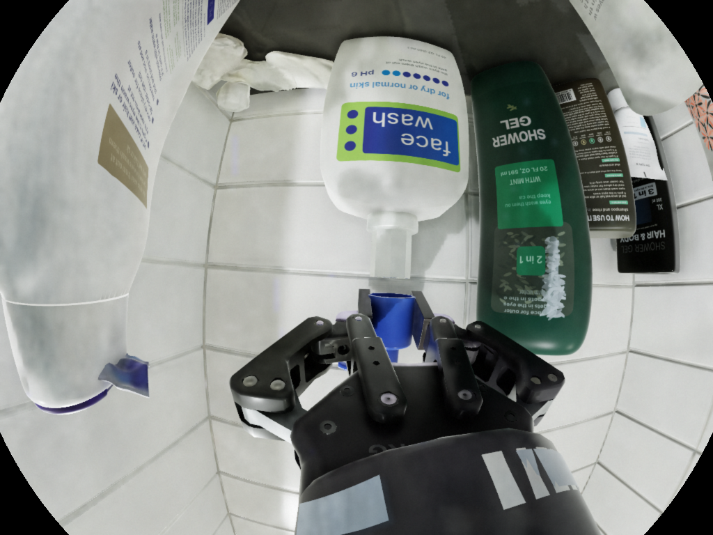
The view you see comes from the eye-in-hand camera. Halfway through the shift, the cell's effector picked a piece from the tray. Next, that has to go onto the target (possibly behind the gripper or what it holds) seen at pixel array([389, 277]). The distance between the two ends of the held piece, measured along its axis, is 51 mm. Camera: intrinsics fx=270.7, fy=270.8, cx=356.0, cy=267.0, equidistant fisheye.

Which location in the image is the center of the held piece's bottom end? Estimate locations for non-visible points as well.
(391, 295)
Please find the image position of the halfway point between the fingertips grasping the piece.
(388, 304)
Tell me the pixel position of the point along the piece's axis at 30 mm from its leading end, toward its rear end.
(388, 341)
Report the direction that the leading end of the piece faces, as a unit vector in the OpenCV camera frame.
[0.05, -1.00, 0.00]
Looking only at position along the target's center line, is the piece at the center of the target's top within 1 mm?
no
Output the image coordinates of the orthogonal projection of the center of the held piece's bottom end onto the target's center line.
(388, 295)
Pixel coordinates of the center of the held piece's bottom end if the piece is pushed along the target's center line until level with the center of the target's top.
(392, 277)
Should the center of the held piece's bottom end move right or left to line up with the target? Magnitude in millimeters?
left, 1.7 mm
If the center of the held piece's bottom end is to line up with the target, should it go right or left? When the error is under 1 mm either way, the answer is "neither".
left
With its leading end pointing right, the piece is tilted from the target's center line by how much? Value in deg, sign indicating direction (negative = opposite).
0.0
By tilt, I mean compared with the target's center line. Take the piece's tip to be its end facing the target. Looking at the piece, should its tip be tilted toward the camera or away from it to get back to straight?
away
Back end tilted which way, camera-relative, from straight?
Away from the camera.
